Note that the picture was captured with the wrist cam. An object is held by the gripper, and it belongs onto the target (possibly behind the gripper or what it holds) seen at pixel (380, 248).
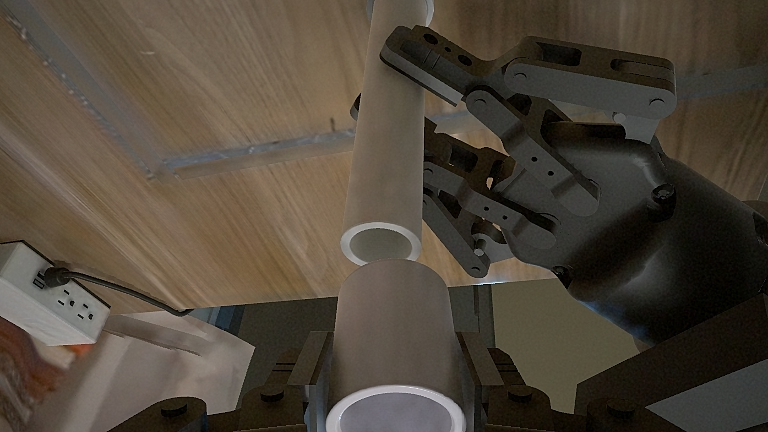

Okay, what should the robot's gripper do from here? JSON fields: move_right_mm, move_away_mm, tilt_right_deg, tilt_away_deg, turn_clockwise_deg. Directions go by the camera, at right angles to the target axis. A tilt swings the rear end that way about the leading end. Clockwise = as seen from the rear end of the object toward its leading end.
{"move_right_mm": -5.3, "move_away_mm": 0.3, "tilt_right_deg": -3, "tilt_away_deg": 15, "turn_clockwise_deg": 0}
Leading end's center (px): (393,299)
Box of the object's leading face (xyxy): [338, 257, 448, 337]
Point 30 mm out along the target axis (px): (373,331)
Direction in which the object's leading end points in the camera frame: [0.00, -0.58, 0.81]
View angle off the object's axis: 45 deg
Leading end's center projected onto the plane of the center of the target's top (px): (396,248)
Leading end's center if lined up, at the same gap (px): (376,298)
